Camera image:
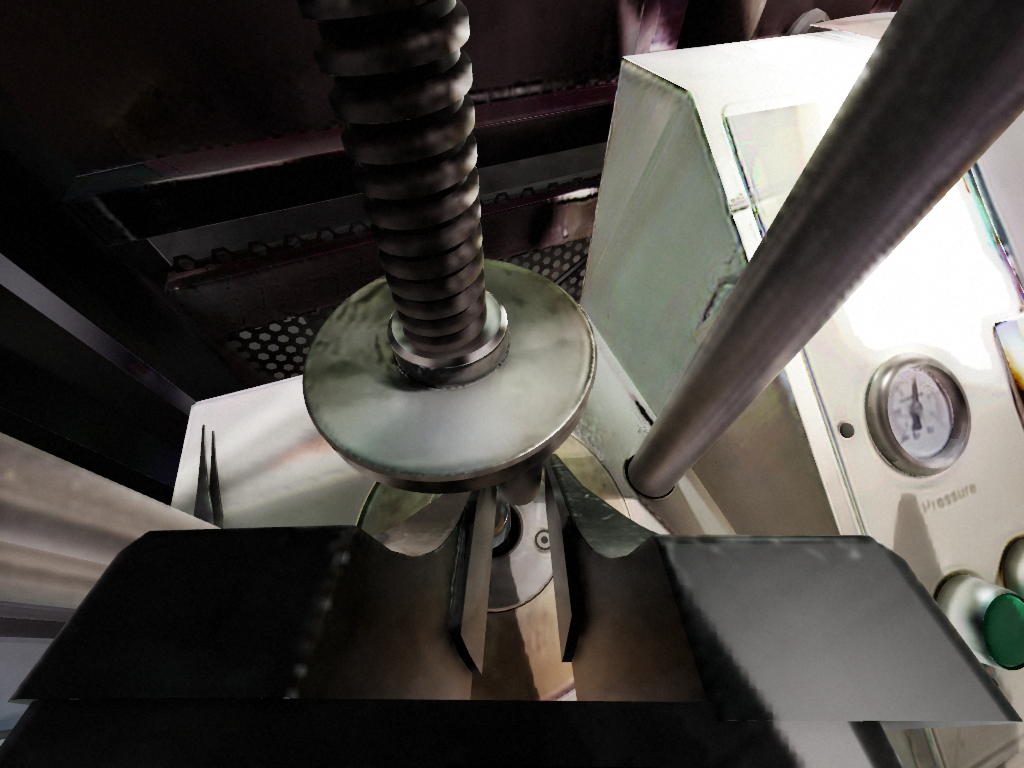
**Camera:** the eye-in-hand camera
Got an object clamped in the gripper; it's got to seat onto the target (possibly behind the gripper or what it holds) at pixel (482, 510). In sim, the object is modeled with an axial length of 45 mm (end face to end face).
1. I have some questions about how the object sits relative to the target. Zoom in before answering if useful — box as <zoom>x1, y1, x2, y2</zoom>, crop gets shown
<zoom>430, 430, 620, 620</zoom>
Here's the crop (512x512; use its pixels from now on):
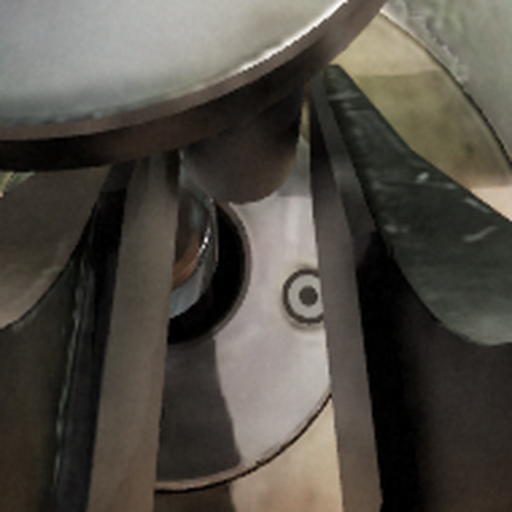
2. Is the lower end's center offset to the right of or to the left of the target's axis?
Right
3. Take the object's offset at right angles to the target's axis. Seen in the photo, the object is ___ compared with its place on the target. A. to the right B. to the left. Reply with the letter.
A
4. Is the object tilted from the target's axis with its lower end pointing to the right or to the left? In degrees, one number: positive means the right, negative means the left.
1
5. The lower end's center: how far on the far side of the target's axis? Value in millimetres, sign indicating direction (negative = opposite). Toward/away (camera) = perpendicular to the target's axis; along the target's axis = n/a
5
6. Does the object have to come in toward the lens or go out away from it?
in
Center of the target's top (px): (140, 218)
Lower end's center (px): (239, 146)
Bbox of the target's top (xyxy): [66, 146, 214, 296]
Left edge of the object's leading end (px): (182, 155)
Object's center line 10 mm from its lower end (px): (238, 127)
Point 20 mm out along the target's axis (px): (129, 174)
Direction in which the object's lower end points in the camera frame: [0.03, 0.52, 0.85]
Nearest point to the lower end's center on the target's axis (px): (134, 195)
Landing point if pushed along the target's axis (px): (239, 171)
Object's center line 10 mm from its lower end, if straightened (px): (239, 121)
